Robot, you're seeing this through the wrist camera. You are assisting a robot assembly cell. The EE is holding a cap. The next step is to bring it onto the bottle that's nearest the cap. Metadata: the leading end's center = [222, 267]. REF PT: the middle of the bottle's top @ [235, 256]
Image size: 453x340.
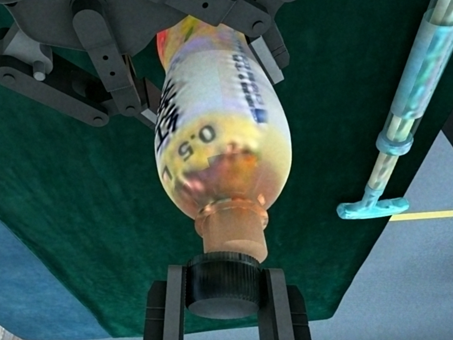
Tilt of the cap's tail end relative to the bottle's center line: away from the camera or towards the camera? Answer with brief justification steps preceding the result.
If it were straight, the cap would be seen about 62° from end-on
It's seen about 67° from end-on
Its tail end leans 67 - 62 = 5° away from the camera, so its leading end points towards the camera
=> Away

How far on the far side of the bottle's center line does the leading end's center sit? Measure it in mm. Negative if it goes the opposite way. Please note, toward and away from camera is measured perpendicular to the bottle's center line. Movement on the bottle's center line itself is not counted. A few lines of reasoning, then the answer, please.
Leading end at [222, 267], bottle at [235, 256]
Gap along the axis ≈ 2.6 mm
Pushed straight on, it lands at [221, 261]
Its miss has a component of 3.6 px away from the camera
Scale that way ≈ 1.23 px/mm
Offset = 3.6 / 1.23 = 2.9 mm
=> 2.9

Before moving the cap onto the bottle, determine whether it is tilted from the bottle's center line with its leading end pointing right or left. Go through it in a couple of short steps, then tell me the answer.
Leading end at [222, 267]
10 mm back along its center line: [222, 291]
If it were straight, that would be at [224, 290]
The difference has a component of 2.0 px left
At about 2.61 px/mm, that's 2.0 / 2.61 = 0.8 mm
Its tail end leans asin(0.8 / 10) = 5° that way, so its leading end points right
=> Right
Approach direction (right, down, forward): [-0.03, -0.82, 0.57]
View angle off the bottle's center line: 60°
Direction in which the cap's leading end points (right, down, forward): [0.04, -0.87, 0.50]
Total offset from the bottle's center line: 6.5 mm
